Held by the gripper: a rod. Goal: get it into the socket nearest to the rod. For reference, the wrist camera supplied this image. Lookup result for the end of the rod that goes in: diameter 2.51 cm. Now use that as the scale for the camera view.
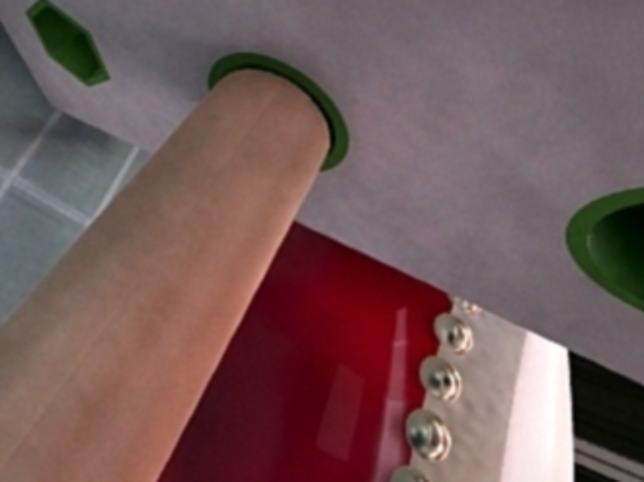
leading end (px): x=275, y=112
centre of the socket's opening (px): x=272, y=116
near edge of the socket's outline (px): x=297, y=81
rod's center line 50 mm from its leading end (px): x=95, y=370
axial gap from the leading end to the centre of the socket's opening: 1.5 mm
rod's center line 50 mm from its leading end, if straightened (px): x=92, y=368
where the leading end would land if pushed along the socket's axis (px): x=278, y=107
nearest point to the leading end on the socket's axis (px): x=269, y=121

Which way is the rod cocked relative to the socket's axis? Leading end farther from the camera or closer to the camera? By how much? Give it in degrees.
farther, 1 deg

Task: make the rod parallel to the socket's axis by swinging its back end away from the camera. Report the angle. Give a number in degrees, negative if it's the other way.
1

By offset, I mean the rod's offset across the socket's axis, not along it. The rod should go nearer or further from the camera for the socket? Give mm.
Further, 3.8 mm.
